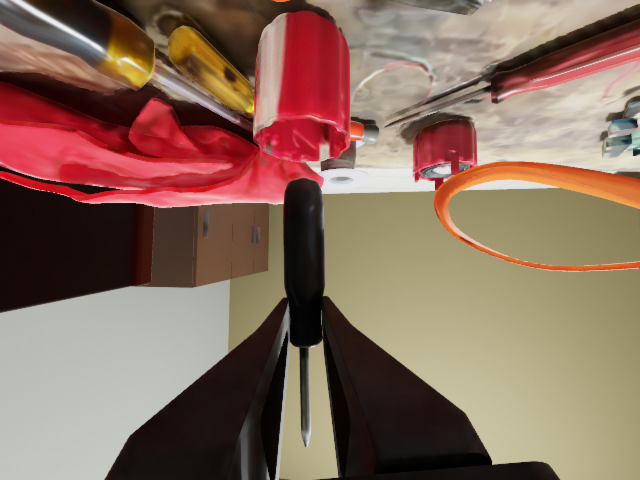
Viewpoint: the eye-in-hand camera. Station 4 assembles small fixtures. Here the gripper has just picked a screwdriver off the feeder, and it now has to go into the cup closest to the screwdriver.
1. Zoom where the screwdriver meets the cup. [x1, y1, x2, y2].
[170, 130, 440, 400]
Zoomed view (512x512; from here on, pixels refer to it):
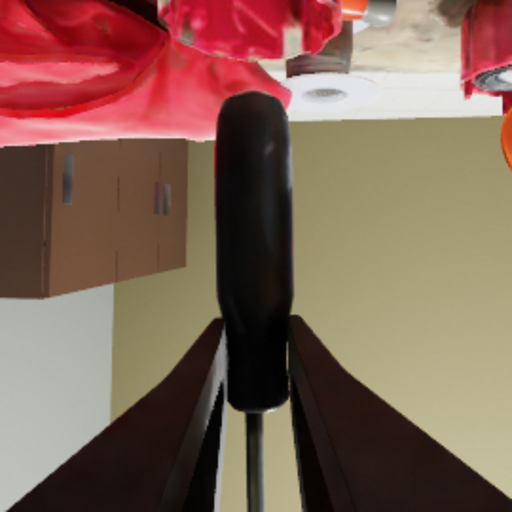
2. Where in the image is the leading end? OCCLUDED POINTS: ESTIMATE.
[252, 95]
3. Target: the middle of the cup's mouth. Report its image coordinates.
[252, 26]
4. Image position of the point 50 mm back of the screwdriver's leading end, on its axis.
[256, 281]
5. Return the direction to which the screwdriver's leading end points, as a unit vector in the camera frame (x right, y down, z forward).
[-0.03, -1.00, 0.07]
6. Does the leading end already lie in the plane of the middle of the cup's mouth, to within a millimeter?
no
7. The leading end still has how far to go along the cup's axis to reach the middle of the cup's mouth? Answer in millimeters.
20.3 mm
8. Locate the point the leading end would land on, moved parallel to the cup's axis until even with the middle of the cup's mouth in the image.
[253, 22]
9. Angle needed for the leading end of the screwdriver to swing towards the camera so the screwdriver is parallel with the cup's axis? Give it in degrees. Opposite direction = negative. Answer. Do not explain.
0.8
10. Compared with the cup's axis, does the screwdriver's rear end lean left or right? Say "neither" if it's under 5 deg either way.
neither
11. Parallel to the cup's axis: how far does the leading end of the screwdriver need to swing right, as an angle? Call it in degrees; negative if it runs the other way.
1.7
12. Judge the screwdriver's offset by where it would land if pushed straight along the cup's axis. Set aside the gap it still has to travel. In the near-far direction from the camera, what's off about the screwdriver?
It's too near the camera.
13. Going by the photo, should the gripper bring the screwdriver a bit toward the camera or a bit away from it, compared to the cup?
A bit away from the camera, 2.3 mm.
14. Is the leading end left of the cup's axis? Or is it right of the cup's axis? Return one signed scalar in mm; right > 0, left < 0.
0.3
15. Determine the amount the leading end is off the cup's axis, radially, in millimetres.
2.3 mm
